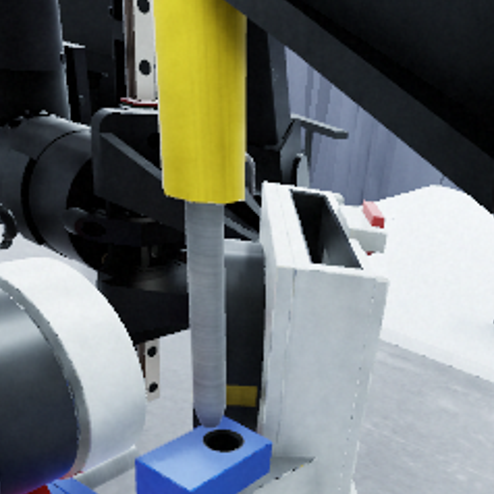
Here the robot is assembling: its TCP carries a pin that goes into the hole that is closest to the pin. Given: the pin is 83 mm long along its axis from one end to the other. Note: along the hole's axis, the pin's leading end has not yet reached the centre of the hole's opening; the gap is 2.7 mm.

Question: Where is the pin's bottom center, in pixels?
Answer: (210, 424)
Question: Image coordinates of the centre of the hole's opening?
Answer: (223, 440)
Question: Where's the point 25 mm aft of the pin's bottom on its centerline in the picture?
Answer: (207, 323)
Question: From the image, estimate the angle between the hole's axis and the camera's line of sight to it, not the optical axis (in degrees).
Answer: 54.9 degrees
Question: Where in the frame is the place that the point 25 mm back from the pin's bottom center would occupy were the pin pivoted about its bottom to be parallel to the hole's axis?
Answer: (214, 325)
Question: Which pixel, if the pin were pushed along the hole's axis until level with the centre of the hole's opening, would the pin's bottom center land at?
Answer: (210, 433)
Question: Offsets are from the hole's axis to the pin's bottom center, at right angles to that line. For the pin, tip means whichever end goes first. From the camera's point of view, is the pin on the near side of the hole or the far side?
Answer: The far side.
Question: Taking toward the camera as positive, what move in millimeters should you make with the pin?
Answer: 3 mm
